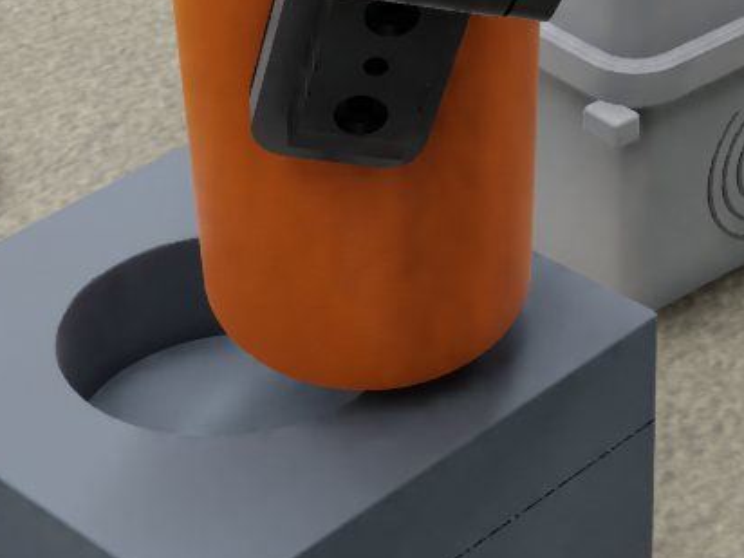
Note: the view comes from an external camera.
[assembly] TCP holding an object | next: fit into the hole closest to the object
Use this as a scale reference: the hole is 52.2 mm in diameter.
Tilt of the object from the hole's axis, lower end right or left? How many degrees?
1° left
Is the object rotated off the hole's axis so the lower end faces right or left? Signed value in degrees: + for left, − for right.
1
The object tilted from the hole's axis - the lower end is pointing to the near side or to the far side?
far side
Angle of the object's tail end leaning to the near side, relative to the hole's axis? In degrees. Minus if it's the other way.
13
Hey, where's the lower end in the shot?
(368, 268)
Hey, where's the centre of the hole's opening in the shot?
(231, 327)
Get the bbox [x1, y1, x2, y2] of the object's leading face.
[204, 152, 530, 393]
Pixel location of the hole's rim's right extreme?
(406, 313)
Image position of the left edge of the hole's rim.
(54, 342)
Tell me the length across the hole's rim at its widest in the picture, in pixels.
348
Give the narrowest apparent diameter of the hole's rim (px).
200
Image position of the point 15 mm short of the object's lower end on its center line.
(365, 197)
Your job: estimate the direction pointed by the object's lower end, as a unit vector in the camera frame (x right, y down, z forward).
[-0.01, 0.64, 0.77]
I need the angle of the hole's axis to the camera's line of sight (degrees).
55
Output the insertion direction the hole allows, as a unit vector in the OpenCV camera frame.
[0.02, 0.80, 0.60]
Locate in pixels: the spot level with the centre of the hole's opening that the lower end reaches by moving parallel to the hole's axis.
(371, 322)
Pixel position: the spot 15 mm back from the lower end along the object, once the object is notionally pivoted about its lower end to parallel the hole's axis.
(362, 182)
